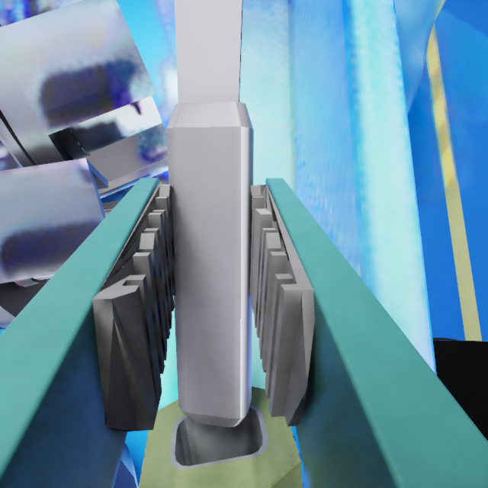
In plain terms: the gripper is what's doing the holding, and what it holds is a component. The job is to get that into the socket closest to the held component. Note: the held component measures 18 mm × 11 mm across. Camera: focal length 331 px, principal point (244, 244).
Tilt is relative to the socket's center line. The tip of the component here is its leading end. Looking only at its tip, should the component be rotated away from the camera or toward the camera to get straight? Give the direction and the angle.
Away from the camera, 4°
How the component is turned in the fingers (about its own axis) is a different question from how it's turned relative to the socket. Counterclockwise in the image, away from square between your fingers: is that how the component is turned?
No
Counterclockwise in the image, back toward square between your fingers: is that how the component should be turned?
Yes
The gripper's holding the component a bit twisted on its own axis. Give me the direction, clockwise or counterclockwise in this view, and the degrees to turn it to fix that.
Counterclockwise, 14°
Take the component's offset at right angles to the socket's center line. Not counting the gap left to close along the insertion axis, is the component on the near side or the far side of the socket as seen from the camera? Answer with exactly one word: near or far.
far
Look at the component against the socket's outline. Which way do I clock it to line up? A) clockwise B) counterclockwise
B
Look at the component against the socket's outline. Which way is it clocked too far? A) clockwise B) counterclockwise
A
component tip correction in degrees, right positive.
6
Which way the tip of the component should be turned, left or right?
It should be turned to the right.
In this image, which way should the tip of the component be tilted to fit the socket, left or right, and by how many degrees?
Right, 6 degrees
